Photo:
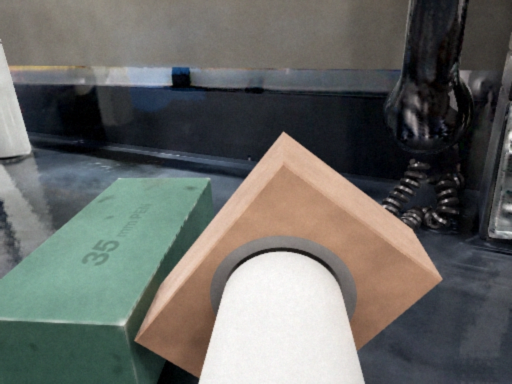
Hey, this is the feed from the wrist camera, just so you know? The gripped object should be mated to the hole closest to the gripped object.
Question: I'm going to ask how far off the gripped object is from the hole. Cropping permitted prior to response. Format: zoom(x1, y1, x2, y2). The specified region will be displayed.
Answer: zoom(190, 154, 420, 384)
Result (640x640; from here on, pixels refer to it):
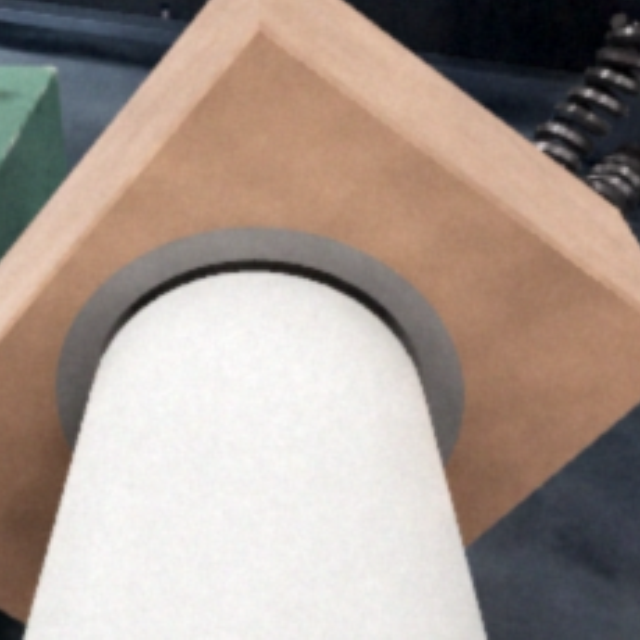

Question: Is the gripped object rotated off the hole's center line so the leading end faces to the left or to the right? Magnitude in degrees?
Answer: 0°

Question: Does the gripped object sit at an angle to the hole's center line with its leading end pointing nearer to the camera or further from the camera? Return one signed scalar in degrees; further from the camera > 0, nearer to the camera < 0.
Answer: 6

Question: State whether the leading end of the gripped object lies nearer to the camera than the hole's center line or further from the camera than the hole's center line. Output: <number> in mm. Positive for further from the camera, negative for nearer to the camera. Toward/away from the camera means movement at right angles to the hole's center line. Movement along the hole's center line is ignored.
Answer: 0.5

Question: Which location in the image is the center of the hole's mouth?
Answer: (257, 404)

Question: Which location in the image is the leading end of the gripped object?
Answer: (256, 419)

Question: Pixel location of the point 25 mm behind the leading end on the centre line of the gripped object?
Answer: (255, 552)

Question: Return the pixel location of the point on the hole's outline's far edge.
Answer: (256, 532)

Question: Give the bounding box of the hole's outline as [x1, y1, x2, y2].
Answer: [90, 260, 427, 531]

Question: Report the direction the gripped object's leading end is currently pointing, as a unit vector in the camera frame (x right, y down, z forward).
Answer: [0.07, -0.30, 0.95]

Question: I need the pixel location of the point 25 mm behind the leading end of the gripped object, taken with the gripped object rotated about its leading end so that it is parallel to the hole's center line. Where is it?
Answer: (254, 572)

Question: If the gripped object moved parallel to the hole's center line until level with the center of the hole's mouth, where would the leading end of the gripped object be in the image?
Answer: (256, 407)
